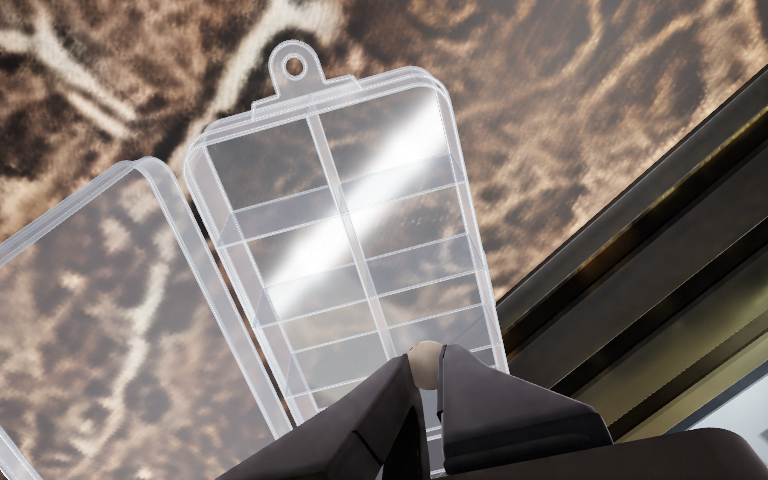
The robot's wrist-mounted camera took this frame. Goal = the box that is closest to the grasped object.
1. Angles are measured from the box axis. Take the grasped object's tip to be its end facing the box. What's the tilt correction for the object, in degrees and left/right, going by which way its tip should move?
4° left

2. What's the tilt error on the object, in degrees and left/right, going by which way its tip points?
4° right

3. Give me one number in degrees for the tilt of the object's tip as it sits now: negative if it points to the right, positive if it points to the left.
-4°

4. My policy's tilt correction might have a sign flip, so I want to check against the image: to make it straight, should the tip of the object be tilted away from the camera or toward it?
The tip should be tilted toward the camera.

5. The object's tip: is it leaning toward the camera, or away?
away

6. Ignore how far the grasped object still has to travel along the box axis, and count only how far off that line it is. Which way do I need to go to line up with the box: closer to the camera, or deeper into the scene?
Closer to the camera.

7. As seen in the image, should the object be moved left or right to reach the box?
Right

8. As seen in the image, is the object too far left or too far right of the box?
Too far left
